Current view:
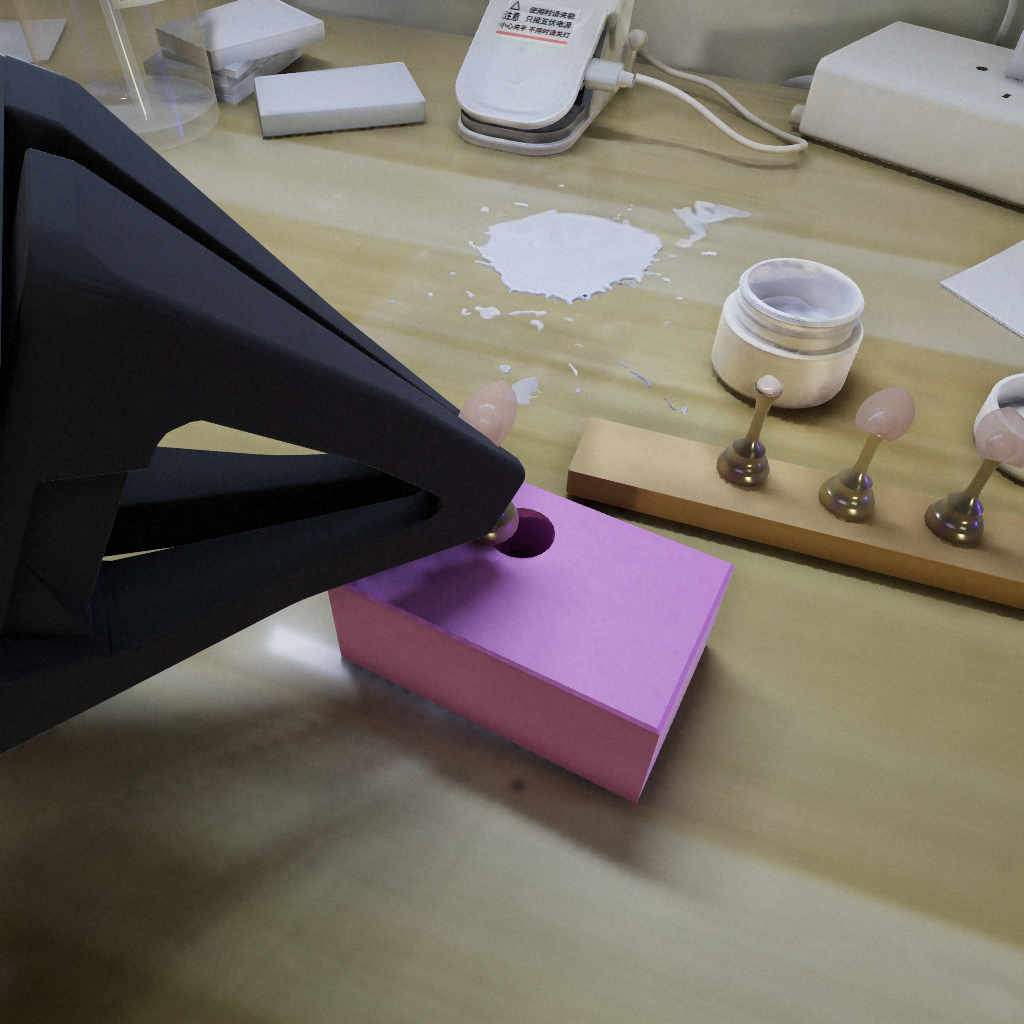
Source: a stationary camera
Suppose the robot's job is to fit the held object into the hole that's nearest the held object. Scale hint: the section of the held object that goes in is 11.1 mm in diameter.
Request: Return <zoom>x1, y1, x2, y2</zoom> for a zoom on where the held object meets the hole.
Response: <zoom>340, 370, 600, 630</zoom>
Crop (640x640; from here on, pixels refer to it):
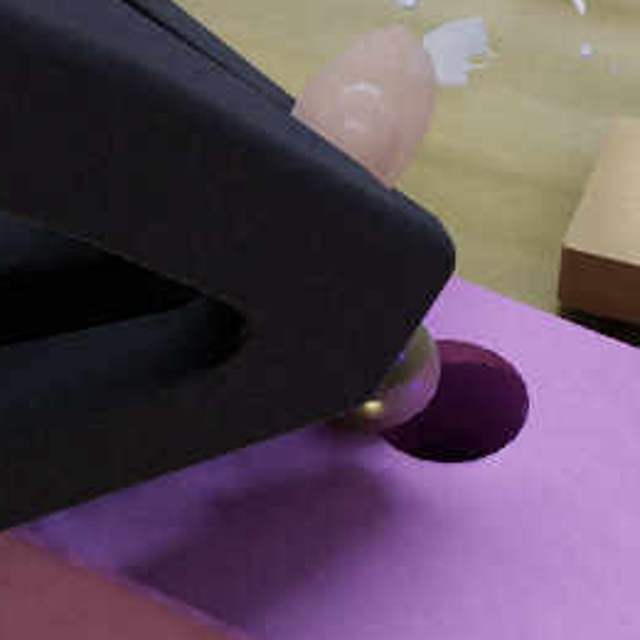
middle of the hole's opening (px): [446, 399]
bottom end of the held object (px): [360, 376]
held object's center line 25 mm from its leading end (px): [358, 107]
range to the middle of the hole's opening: 14.3 cm
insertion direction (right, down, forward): [-0.03, 0.69, 0.73]
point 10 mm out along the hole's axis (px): [452, 300]
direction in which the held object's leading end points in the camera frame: [-0.02, 0.68, 0.73]
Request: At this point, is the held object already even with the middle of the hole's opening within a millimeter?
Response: yes
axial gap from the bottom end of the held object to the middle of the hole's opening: 0.3 mm
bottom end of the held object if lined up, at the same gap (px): [446, 397]
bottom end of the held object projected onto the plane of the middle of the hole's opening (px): [360, 378]
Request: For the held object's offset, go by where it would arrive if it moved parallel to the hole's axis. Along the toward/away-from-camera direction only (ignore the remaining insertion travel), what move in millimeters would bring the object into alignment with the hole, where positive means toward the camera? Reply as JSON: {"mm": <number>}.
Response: {"mm": 1.7}
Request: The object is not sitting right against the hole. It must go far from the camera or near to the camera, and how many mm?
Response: Near to the camera, by 1.7 mm.
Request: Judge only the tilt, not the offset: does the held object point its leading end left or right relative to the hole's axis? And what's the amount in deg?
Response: right, 1°
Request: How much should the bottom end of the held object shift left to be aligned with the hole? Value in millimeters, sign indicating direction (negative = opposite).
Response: -6.2
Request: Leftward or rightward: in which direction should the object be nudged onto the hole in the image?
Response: Rightward
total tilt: 1°
